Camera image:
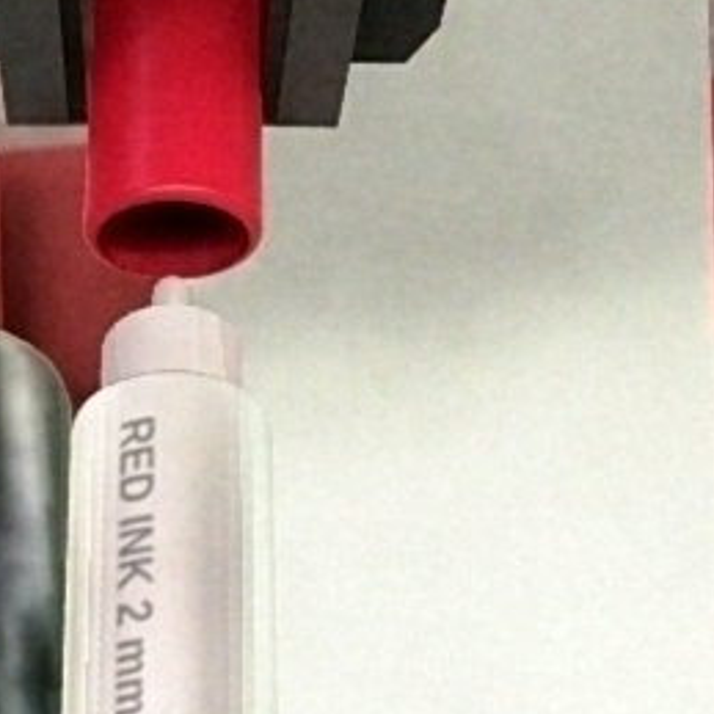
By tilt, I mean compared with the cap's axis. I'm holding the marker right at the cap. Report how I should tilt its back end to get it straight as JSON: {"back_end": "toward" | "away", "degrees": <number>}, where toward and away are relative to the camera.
{"back_end": "away", "degrees": 14}
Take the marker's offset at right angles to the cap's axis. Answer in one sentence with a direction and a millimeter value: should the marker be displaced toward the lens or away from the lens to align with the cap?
It should be displaced 2.1 mm away from the lens.
